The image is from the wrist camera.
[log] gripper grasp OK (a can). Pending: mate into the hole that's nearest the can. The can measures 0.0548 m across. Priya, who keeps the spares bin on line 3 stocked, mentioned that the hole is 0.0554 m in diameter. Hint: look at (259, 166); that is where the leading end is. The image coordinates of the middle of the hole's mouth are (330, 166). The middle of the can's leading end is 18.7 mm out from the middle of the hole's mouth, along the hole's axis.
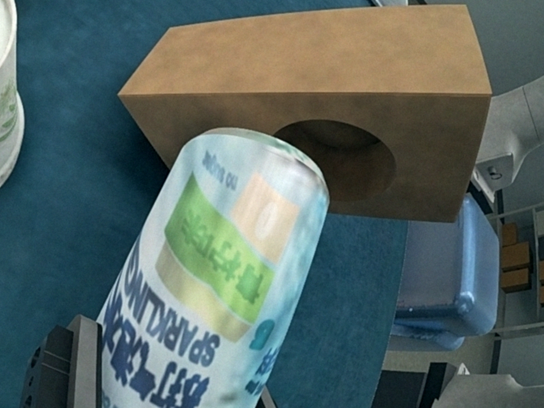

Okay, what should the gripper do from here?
Tilt the can's back end 7.2° nearer to the camera, pivoting on its leading end. Shift the can 26.2 mm to the right and 13.9 mm further from the camera. Then push it straight in.
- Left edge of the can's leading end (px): (197, 146)
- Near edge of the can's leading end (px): (262, 131)
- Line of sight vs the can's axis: 65.3°
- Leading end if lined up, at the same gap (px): (320, 204)
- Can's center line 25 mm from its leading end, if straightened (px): (235, 227)
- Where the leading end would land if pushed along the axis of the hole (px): (273, 127)
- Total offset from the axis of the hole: 29.7 mm
